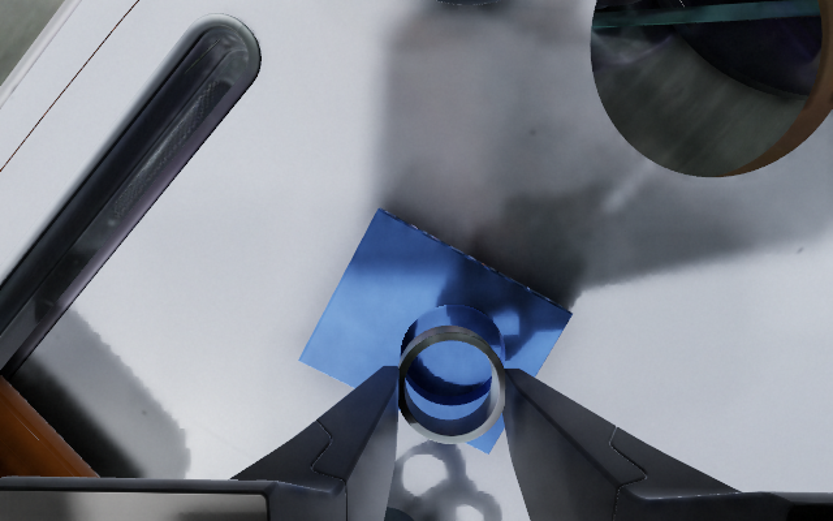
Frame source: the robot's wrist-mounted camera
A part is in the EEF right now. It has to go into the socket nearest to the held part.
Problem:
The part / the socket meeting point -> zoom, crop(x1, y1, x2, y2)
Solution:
crop(340, 260, 560, 480)
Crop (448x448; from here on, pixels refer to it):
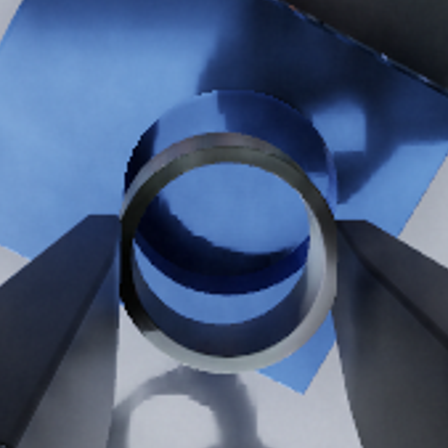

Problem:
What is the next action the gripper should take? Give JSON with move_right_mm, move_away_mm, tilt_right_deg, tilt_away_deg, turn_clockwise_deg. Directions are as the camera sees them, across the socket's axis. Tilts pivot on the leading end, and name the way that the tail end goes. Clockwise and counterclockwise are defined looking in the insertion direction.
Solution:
{"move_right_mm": 2.7, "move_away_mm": 0.2, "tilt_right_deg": -1, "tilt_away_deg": 8, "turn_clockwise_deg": 0}

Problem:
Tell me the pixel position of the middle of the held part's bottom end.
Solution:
[221, 235]

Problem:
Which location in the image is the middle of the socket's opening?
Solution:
[230, 194]

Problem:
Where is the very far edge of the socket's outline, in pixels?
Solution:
[257, 291]

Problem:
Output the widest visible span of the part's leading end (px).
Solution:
209

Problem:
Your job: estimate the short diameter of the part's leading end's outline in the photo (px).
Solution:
207

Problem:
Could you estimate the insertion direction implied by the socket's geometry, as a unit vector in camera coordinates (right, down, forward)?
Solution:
[-0.03, -0.14, 0.99]

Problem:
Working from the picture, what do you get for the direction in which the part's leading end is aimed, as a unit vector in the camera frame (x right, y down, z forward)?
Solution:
[0.00, -0.01, 1.00]

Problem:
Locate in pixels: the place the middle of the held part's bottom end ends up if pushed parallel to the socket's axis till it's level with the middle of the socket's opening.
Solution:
[212, 198]
